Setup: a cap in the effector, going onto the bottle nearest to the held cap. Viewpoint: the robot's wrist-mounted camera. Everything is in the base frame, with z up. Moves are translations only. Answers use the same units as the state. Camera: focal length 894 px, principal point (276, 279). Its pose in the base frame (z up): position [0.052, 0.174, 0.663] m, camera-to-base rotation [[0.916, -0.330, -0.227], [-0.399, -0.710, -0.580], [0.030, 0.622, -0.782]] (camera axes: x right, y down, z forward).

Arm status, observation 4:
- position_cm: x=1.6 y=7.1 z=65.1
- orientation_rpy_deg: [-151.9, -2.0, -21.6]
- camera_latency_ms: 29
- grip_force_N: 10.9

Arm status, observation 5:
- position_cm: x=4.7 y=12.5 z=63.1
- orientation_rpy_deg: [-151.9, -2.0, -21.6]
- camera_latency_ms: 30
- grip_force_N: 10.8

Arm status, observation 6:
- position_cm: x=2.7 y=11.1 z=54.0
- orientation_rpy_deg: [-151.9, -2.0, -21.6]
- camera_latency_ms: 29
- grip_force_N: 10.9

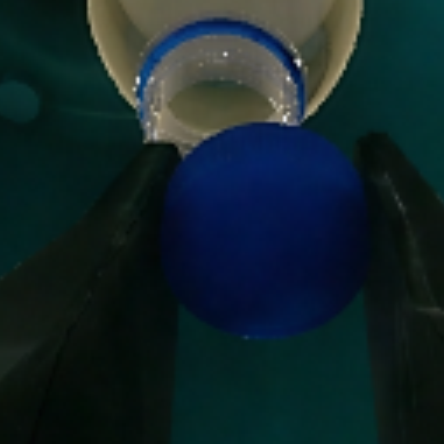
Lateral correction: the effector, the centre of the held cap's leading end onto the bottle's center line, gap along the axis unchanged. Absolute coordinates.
x=2.0 y=11.4 z=54.0

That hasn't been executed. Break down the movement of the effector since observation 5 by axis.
x=-2.0 y=-1.4 z=-9.1

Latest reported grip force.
10.9 N
